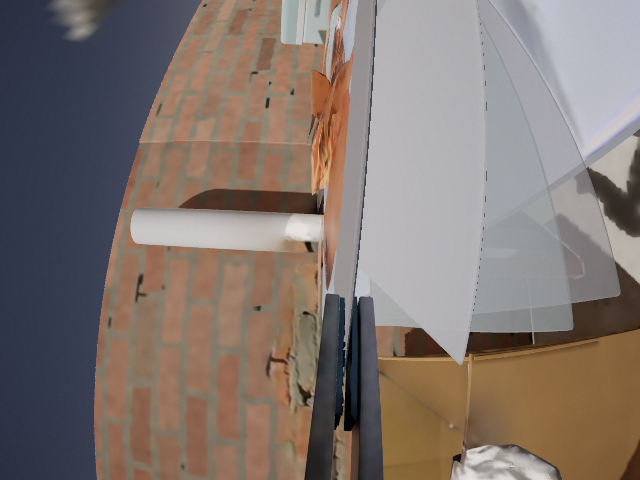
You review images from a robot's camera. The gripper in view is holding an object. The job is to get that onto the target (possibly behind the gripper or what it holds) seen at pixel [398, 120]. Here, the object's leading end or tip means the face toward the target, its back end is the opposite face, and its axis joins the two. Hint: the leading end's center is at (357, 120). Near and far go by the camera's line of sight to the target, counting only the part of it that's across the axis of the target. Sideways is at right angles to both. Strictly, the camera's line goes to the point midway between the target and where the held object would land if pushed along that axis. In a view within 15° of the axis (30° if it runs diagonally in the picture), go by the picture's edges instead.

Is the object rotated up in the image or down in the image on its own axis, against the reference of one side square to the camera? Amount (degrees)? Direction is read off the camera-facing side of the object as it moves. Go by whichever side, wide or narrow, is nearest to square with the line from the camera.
14 deg up
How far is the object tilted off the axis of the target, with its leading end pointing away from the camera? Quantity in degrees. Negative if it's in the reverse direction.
-6
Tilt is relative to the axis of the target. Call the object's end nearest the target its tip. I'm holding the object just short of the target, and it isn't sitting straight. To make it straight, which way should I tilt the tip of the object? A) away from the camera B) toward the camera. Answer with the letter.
A
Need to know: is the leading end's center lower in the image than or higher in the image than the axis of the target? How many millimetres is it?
3.0 mm lower
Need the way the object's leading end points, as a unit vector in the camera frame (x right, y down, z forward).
[1.00, 0.09, -0.01]
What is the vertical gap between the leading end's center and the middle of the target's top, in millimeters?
26.1
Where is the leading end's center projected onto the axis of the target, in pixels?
(357, 115)
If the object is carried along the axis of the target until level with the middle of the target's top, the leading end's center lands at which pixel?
(398, 124)
